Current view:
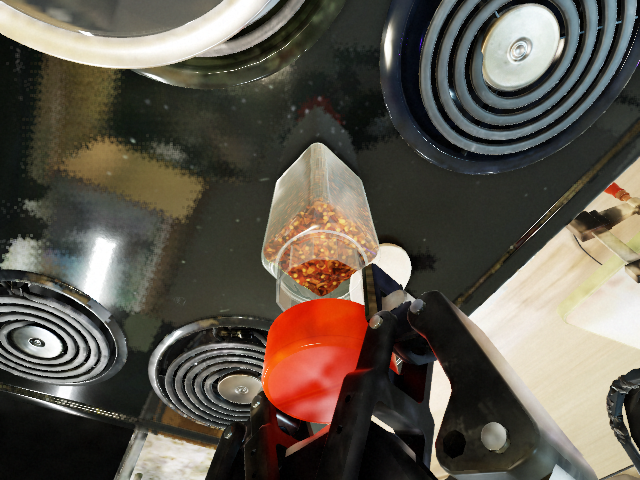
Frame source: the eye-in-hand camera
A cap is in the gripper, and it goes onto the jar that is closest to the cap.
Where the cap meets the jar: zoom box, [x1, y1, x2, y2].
[170, 190, 410, 430]
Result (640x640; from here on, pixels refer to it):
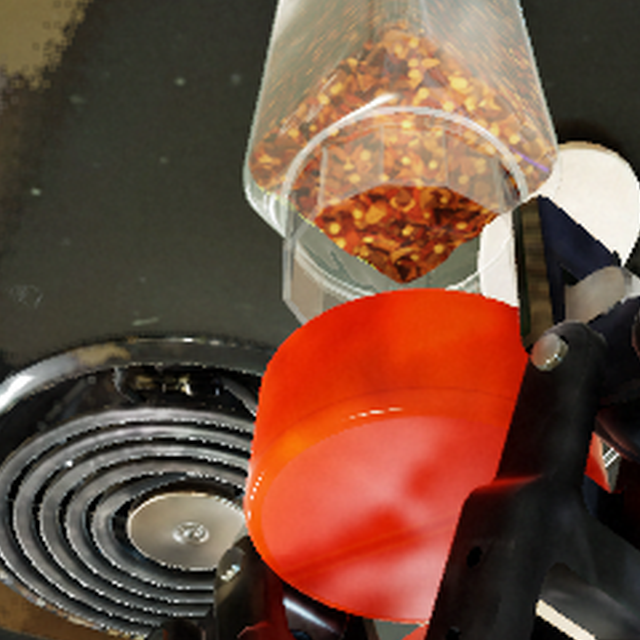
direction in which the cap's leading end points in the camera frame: [0.01, -0.56, 0.83]
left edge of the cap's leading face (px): (259, 413)
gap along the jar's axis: 32.9 mm
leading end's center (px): (425, 410)
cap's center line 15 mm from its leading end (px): (426, 486)
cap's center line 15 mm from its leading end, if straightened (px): (428, 486)
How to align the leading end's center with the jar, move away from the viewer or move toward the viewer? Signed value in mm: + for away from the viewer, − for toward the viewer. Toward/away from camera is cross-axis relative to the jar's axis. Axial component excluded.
-0.2
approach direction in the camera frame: [-0.01, -0.55, 0.83]
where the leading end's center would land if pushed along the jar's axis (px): (419, 279)
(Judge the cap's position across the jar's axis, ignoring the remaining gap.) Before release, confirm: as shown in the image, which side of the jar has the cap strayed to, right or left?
Right
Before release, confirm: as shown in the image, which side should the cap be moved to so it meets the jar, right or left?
Left
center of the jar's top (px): (406, 279)
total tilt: 1 degree
